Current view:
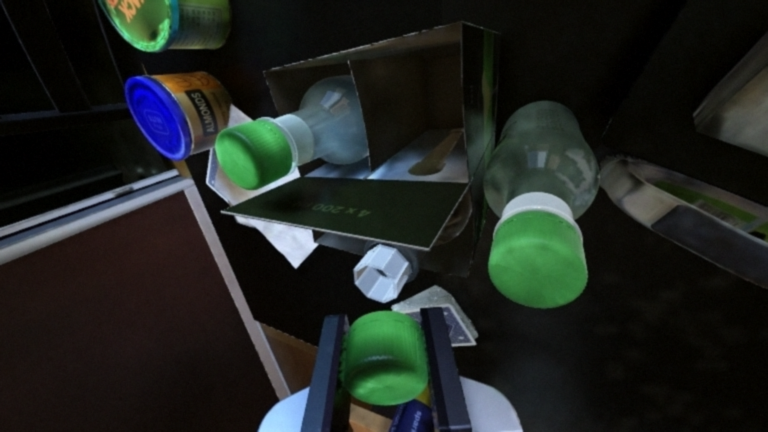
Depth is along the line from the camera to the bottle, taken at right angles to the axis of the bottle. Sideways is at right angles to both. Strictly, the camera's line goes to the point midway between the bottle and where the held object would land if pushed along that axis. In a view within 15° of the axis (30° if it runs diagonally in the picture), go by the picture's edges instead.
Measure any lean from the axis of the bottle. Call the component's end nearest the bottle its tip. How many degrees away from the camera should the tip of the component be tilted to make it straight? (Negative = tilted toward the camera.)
-11°
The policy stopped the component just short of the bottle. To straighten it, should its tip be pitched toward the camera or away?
Its tip should be pitched toward the camera.
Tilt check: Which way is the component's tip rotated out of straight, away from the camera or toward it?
The tip is rotated 11° away from the camera.
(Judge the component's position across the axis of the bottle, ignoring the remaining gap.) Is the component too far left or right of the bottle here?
right
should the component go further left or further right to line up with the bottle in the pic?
further left
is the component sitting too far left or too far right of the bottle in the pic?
too far right
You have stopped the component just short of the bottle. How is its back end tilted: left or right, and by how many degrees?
Right, 24°
